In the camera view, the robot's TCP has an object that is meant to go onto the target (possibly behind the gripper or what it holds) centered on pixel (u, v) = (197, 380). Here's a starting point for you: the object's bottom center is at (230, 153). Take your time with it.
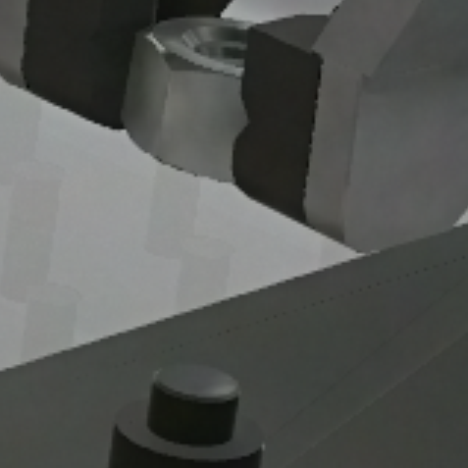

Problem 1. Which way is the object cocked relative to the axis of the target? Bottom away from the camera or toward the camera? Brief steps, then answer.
Bottom at (230, 153)
10 mm back along its center line: (249, 51)
If it were straight, that would be at (245, 52)
The difference has a component of 2.2 px away from the camera
At about 3.66 px/mm, that's 2.2 / 3.66 = 0.6 mm
Its back end leans asin(0.6 / 10) = 3° that way, so its bottom points toward the camera
=> toward
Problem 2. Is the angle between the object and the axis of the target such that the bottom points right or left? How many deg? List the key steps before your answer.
Bottom at (230, 153)
10 mm back along its center line: (249, 51)
If it were straight, that would be at (245, 52)
The difference has a component of 4.3 px right
At about 10.86 px/mm, that's 4.3 / 10.86 = 0.4 mm
Its back end leans asin(0.4 / 10) = 2° that way, so its bottom points left
=> left, 2 degrees
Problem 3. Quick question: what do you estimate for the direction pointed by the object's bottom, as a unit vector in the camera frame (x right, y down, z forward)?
[-0.18, 0.92, 0.34]
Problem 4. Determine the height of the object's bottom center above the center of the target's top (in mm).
23.4 mm
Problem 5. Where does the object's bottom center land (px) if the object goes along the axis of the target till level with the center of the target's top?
(195, 383)
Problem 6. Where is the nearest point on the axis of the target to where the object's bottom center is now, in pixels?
(231, 150)
